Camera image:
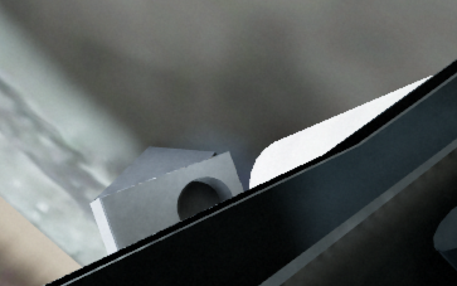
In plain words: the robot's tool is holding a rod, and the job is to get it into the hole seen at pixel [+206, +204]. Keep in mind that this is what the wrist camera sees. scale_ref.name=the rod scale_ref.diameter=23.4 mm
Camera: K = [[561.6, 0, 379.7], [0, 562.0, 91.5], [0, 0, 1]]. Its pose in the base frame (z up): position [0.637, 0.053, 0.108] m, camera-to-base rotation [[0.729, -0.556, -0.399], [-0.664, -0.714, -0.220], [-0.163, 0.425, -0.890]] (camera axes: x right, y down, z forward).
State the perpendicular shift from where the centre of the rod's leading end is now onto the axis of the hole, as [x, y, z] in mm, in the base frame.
[8.3, -9.5, -12.4]
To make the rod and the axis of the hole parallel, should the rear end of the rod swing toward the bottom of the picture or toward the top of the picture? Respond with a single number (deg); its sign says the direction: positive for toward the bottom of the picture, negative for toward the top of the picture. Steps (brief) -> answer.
Leading end at (296, 187)
10 mm back along its center line: (315, 181)
If it were straight, that would be at (314, 183)
The difference has a component of 2.5 px toward the top of the picture
At about 4.56 px/mm, that's 2.5 / 4.56 = 0.5 mm
Its rear end leans asin(0.5 / 10) = 3° that way, so its leading end points toward the bottom of the picture
=> +3
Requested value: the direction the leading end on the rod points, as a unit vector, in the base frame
[-0.87, 0.00, -0.50]
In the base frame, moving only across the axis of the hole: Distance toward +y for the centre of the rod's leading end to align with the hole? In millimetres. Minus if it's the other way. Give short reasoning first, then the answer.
Move to the right ≈ 16.8 mm, along [0.35, -0.78, -0.52]
Move toward the bottom of the picture ≈ -5.6 mm, along [-0.43, -0.63, 0.65]
y: 16.8 × -0.78 + -5.6 × -0.63 = -9.6 mm
=> -9.6
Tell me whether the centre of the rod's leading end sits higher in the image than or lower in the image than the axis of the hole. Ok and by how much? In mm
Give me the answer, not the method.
Lower, 5.6 mm
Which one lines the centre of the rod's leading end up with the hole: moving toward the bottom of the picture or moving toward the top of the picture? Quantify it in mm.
Up, 5.6 mm
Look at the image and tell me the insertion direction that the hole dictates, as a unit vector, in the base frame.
[-0.83, 0.00, -0.55]
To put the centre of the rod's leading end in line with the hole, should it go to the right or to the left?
Right
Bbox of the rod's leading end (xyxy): [248, 138, 340, 239]
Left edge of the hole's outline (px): (176, 203)
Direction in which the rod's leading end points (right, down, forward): [-0.55, 0.28, 0.79]
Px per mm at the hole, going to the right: 2.2
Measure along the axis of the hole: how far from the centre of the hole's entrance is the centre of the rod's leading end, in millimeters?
Hard to tell from nearly end-on: probably 141 to 170 mm. A look from the side would settle it.
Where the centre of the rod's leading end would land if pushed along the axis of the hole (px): (167, 216)
